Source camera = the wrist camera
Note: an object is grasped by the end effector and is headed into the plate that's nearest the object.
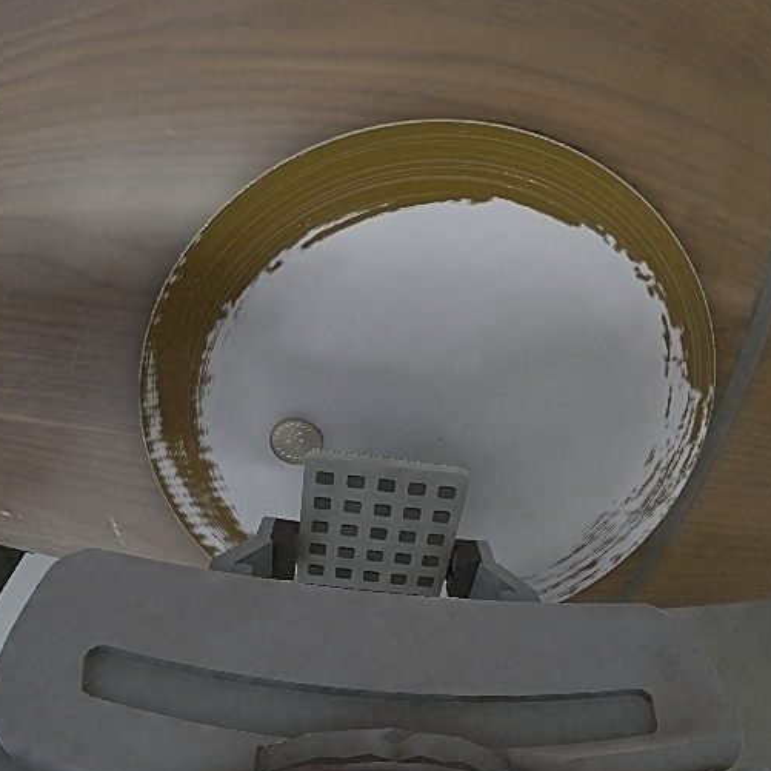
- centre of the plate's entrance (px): x=443, y=454
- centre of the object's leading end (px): x=373, y=547
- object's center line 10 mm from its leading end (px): x=373, y=563
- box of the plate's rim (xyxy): [146, 127, 710, 633]
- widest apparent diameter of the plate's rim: 568 px
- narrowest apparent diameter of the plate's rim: 501 px
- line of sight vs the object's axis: 35.3 degrees
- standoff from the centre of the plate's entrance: 32.2 mm
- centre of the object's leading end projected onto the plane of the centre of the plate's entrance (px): x=373, y=496
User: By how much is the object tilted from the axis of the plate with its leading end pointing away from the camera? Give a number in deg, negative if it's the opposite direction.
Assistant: 9.8
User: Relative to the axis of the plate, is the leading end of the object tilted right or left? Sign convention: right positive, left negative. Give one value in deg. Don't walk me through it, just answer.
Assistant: -1.0
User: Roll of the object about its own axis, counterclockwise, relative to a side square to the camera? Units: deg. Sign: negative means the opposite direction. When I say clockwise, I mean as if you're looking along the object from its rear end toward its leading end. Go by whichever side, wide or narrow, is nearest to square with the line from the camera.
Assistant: -7.9
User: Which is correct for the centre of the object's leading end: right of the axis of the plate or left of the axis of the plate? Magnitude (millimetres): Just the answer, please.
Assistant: 32.1 mm left
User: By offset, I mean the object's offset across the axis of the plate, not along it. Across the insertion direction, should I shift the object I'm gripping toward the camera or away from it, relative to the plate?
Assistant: I should shift it toward the camera.
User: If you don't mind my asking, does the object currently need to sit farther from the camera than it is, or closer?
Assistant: closer
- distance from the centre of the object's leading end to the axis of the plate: 37.2 mm
